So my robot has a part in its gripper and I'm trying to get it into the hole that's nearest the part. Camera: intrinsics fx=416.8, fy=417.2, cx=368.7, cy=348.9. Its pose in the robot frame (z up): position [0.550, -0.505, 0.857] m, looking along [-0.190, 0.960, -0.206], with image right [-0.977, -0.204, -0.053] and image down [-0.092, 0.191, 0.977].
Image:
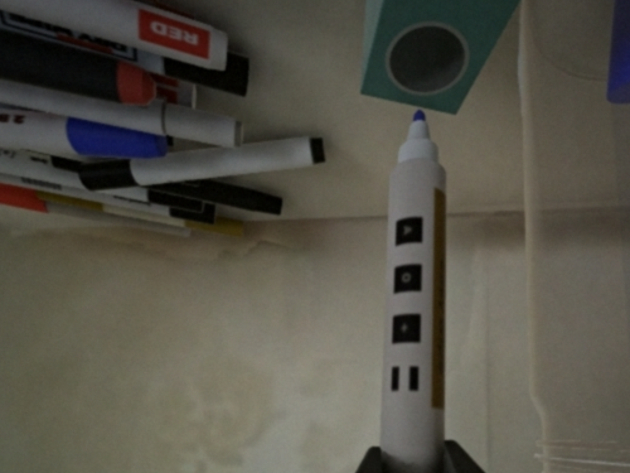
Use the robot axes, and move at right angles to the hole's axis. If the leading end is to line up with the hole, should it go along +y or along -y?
-y

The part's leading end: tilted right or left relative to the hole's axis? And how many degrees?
0°

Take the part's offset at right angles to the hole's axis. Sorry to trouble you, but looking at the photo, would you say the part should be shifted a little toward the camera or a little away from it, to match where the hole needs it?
toward

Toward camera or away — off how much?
12.1 mm away from the camera.

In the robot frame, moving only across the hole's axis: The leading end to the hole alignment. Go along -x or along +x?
+x

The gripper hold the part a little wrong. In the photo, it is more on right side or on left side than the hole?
Left side

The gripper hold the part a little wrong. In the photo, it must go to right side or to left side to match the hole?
Right side

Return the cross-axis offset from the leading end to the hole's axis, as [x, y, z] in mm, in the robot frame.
[2.0, -12.1, 0.0]

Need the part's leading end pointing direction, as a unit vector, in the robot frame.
[0.01, 0.00, -1.00]

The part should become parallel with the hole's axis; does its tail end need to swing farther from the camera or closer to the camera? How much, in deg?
0°

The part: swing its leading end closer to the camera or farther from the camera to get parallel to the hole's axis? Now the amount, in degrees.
0°
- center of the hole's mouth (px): (426, 61)
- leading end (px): (419, 110)
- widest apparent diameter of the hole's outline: 76 px
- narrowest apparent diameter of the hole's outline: 65 px
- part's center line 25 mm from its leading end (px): (417, 180)
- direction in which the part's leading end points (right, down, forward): [0.04, -0.98, 0.21]
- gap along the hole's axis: 5.6 mm
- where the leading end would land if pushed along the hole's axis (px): (419, 95)
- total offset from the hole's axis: 12.3 mm
